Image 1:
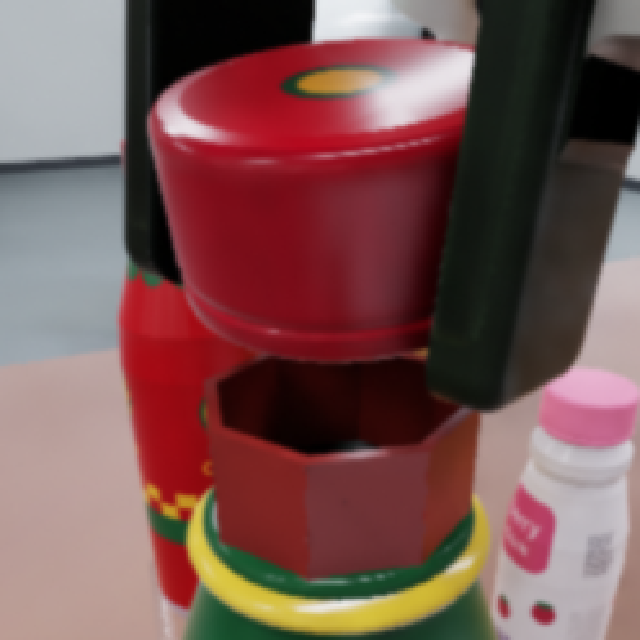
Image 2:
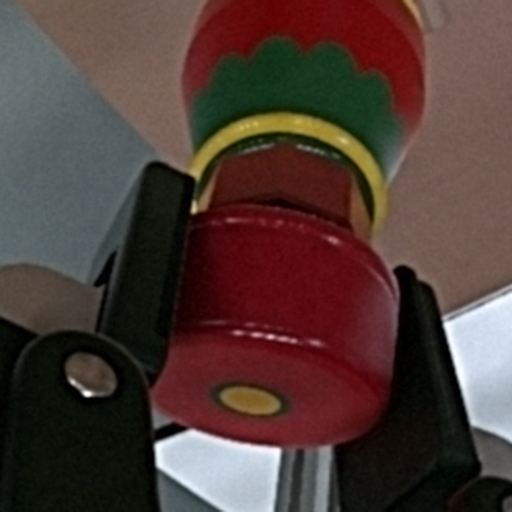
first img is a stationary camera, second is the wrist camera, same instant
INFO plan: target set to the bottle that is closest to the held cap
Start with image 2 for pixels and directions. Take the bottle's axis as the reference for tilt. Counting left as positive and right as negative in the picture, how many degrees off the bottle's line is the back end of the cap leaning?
2°
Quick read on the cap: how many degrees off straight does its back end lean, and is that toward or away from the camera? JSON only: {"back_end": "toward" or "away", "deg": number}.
{"back_end": "away", "deg": 12}
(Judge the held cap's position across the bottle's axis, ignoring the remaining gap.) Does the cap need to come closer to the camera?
No.
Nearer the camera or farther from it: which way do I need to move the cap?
Farther from it.
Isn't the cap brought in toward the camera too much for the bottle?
Yes
